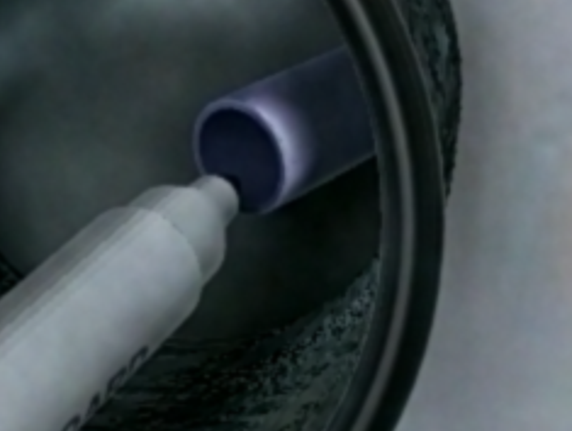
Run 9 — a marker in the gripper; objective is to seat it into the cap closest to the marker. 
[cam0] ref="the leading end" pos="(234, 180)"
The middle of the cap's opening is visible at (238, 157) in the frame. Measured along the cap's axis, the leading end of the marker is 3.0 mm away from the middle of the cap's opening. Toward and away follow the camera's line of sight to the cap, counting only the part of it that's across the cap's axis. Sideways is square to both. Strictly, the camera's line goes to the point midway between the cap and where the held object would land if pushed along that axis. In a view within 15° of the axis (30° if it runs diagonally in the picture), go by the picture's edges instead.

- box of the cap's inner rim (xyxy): [198, 108, 280, 207]
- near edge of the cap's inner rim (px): (272, 140)
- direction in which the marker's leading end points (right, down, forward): [0.53, -0.33, 0.78]
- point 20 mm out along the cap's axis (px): (133, 208)
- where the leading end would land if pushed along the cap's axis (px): (249, 173)
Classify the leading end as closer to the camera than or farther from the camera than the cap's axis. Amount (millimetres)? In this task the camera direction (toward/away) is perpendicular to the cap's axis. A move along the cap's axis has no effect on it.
closer, 0.6 mm
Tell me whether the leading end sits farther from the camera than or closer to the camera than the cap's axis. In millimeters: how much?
closer, 0.6 mm
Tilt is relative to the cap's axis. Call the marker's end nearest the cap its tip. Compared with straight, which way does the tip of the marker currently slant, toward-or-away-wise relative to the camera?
Away from the camera
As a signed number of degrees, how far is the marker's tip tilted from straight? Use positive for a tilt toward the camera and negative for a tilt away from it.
-13°
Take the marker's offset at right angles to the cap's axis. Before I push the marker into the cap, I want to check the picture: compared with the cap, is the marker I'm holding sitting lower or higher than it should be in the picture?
lower
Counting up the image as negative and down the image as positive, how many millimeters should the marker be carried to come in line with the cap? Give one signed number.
-2.4 mm
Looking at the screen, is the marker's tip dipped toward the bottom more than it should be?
No
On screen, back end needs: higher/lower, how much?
Higher, 9°
